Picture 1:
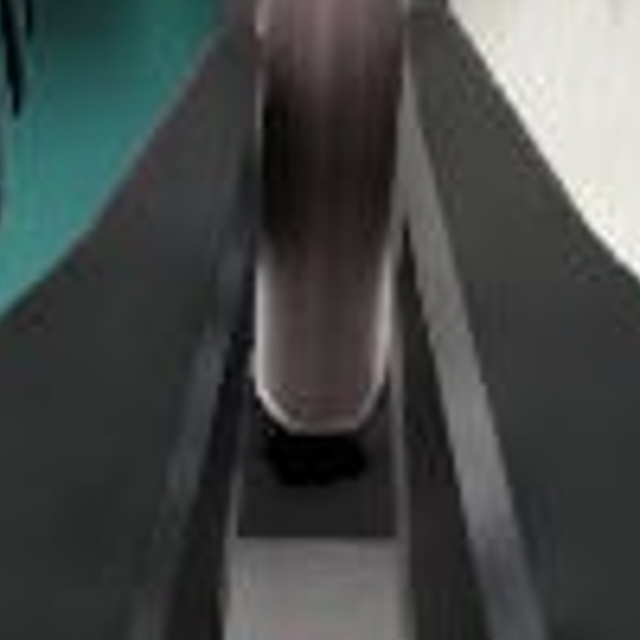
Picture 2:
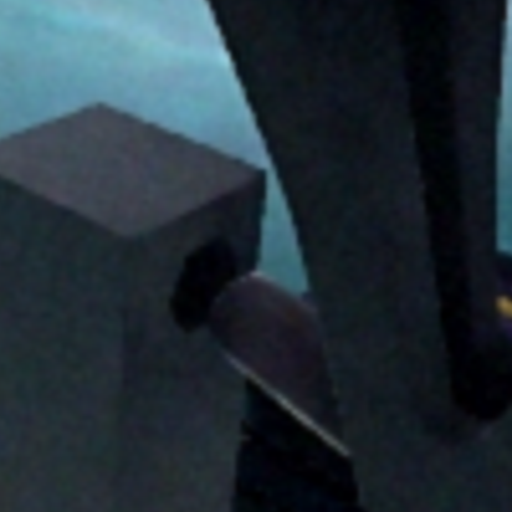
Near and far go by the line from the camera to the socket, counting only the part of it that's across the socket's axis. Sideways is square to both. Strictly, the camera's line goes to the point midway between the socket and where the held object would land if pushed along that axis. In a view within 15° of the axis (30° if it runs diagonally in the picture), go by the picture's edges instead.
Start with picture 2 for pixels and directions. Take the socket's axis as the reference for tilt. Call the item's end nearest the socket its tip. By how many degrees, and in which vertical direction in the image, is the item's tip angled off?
11° up

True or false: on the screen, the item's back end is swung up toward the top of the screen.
False

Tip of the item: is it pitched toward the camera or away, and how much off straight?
Toward, 8°
